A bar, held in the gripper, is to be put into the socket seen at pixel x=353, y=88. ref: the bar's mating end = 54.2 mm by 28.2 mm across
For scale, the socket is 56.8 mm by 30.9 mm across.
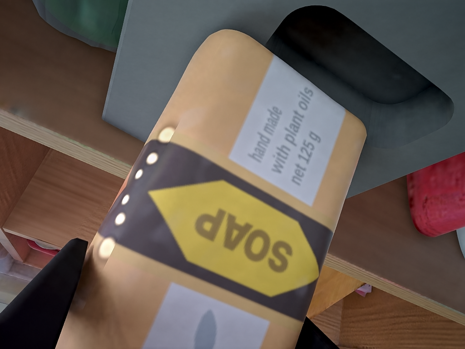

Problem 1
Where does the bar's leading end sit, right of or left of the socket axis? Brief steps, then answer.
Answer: Leading end at (284, 89), socket at (353, 88)
Gap along the axis ≈ 6.5 mm
Pushed straight in, it lands at (289, 74)
Its miss has a component of 65.3 px left
Scale that way ≈ 3.44 px/mm
Offset = 65.3 / 3.44 = 19.0 mm
=> left

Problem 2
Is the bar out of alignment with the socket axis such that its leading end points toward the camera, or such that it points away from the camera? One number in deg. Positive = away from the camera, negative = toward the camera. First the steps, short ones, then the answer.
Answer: If it were straight, the bar would be seen about 45° from end-on
It's seen about 60° from end-on
Its back end leans 60 - 45 = 15° away from the camera, so its leading end points toward the camera
=> -15

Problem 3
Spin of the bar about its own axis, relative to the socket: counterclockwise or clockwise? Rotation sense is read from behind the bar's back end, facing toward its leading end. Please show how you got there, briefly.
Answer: Across its leading end, its midline runs from (212, 38) to (345, 132)
Matched to the socket, that would run from (209, 42) to (350, 131)
So it's rolled about 6° clockwise
=> clockwise

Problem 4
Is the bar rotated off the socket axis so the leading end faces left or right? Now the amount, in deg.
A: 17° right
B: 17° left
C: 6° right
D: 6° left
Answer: C

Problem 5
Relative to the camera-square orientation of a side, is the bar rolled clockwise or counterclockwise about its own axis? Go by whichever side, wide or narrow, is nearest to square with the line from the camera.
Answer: clockwise

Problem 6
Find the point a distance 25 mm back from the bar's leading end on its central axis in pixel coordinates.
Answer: (251, 165)

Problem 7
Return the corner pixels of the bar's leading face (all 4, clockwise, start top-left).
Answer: (231, 15), (376, 125), (319, 139), (197, 56)

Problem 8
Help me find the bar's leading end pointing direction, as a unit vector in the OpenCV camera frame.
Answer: [0.39, -0.88, 0.25]

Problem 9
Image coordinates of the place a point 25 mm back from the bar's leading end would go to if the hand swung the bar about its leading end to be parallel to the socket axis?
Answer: (261, 157)

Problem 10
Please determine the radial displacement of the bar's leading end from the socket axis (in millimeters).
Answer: 19.0
